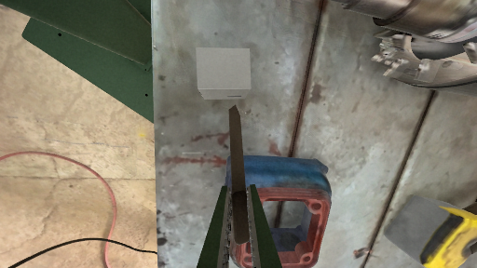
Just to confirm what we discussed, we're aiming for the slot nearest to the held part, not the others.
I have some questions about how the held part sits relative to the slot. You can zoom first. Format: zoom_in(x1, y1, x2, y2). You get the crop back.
zoom_in(180, 80, 280, 180)
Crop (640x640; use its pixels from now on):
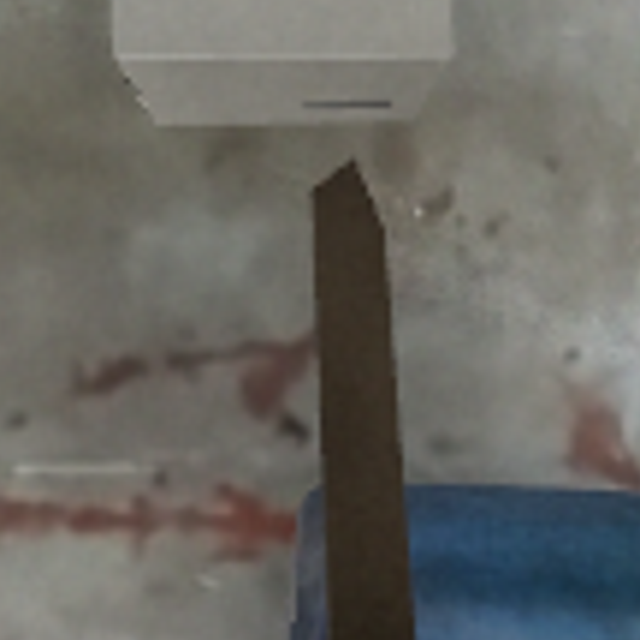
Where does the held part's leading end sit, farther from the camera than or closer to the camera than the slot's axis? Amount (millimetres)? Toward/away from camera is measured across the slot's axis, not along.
Hard to tell from this view: probably between 15 mm closer and 1 mm closer. A closer look or another angle would help.
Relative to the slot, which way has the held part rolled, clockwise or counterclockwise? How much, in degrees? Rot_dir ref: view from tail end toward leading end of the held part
Hard to tell from this view: somewhere between 38° clockwise and 0°. A closer look or another angle would help.
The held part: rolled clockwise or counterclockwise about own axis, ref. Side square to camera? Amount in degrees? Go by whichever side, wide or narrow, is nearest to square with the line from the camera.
Hard to tell from this view: probably between 49° clockwise and 12° clockwise. A closer look or another angle would help.
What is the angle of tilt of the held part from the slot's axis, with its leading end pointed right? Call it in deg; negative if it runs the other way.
-1
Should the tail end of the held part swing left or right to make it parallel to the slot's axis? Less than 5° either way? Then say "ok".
ok
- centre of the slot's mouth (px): (348, 104)
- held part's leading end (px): (346, 158)
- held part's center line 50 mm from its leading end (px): (367, 523)
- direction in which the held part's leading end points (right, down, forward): [-0.06, -1.00, -0.02]
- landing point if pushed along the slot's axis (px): (344, 98)
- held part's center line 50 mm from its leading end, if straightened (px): (360, 525)
